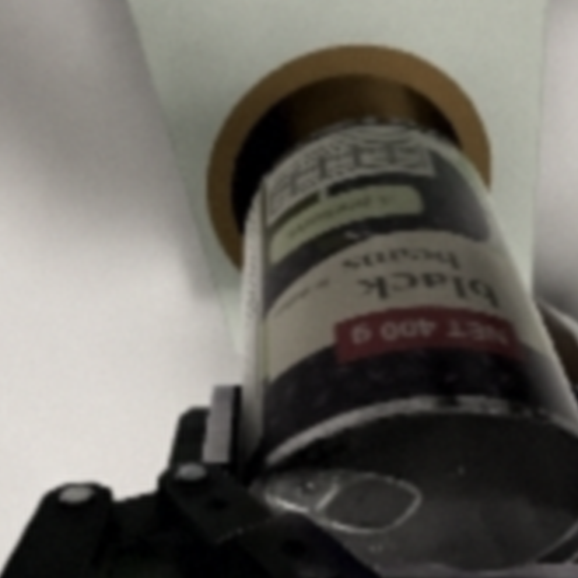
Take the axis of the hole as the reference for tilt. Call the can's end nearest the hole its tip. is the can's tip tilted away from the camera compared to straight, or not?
no
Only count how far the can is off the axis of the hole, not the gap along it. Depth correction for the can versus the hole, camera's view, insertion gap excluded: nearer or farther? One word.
nearer
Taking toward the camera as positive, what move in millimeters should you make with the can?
4 mm
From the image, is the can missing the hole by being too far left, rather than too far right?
No
